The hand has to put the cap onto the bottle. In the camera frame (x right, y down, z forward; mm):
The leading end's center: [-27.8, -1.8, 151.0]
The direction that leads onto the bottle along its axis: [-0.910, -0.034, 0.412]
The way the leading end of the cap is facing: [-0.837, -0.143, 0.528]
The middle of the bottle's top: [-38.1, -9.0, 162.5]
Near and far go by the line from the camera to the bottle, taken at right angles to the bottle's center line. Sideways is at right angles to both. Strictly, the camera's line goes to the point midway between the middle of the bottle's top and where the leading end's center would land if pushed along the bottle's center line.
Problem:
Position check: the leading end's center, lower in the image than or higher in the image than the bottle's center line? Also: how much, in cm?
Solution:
lower, 0.67 cm

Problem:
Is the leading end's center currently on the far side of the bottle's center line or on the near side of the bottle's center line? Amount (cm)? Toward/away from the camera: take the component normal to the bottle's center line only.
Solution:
near side, 0.63 cm

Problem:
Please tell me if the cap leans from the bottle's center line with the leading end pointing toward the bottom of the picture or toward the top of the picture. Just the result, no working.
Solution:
up

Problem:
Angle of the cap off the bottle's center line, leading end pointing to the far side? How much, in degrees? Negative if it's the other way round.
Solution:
8
